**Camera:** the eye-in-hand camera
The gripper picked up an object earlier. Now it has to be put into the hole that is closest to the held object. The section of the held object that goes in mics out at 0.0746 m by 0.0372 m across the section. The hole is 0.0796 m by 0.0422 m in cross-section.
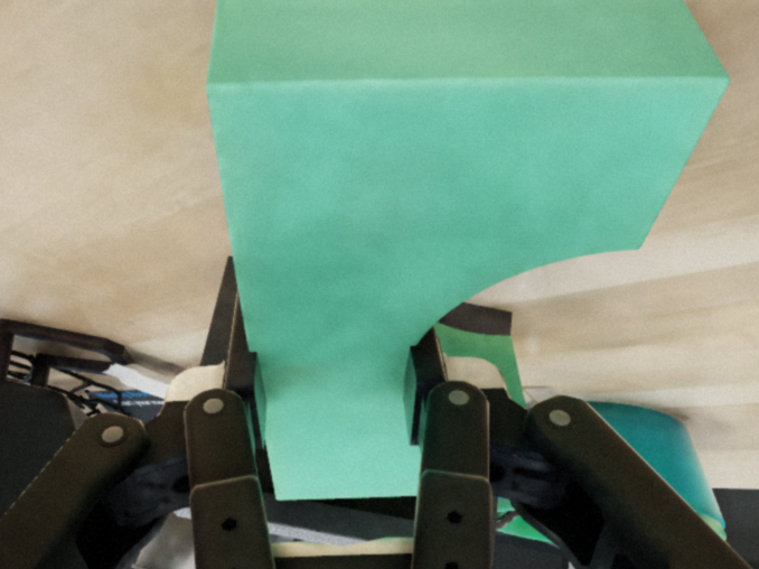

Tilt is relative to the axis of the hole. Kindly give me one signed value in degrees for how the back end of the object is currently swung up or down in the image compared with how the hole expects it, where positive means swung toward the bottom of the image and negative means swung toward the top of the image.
-14.4°
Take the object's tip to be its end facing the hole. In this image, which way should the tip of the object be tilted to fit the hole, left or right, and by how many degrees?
Left, 5.2 degrees
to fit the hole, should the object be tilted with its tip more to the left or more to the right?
left
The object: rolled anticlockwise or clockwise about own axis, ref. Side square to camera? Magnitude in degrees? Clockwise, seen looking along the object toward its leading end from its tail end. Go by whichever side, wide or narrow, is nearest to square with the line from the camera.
anticlockwise, 12.3°
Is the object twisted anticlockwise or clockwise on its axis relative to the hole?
anticlockwise
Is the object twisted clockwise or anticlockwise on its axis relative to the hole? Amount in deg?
anticlockwise, 10.8°
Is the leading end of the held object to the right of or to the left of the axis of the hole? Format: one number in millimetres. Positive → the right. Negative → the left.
15.2
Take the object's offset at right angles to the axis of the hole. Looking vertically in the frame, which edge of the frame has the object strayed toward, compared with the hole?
The bottom edge
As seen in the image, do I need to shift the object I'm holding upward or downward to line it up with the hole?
upward
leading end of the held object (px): (388,444)
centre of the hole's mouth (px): (338,444)
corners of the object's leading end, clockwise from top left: (277,399), (489,393), (508,494), (275,501)
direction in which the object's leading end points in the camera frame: [-0.01, 0.59, 0.81]
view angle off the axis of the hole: 13.1°
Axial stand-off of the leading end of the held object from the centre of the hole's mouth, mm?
Unclear from nearly end-on: about 0 to 23 mm. A side view would help.
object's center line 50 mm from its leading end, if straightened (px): (420,406)
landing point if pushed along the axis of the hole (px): (380,453)
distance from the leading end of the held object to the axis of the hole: 15.4 mm
